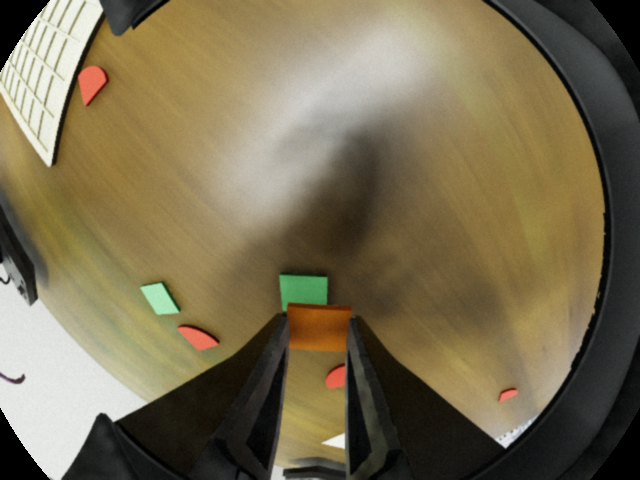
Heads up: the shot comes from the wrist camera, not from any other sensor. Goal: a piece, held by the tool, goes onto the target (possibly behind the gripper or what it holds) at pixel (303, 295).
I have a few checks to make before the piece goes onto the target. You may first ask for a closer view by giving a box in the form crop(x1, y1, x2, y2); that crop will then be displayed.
crop(240, 220, 380, 360)
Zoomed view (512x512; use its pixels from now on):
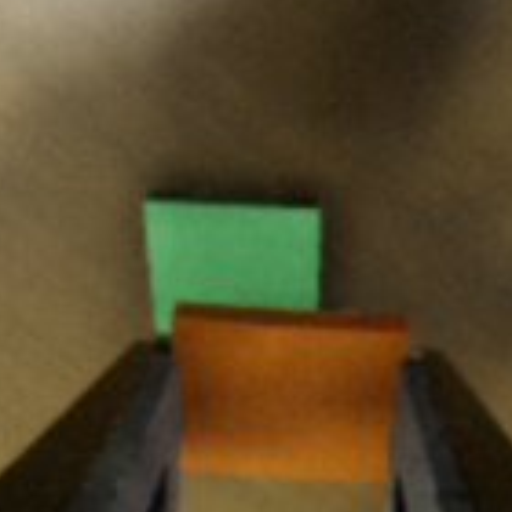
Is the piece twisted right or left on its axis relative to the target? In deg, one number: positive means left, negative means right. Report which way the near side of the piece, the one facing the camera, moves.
-1
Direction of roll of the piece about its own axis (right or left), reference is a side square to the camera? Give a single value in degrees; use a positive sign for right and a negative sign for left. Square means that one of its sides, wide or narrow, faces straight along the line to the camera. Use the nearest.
-2
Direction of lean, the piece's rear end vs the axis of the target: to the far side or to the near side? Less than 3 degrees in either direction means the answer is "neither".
neither
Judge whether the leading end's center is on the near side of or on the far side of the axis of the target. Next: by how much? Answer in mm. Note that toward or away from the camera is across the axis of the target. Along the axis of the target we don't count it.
near side, 9 mm
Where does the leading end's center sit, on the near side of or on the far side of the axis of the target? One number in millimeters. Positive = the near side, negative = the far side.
9
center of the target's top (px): x=232, y=275
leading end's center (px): x=287, y=388
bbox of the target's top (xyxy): [142, 199, 320, 343]
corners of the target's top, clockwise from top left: x=142, y=199, x=320, y=208, x=316, y=343, x=155, y=333
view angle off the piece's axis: 46 degrees
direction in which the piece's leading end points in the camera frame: [0.06, -0.44, 0.90]
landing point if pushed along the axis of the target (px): x=302, y=235
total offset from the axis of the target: 13 mm
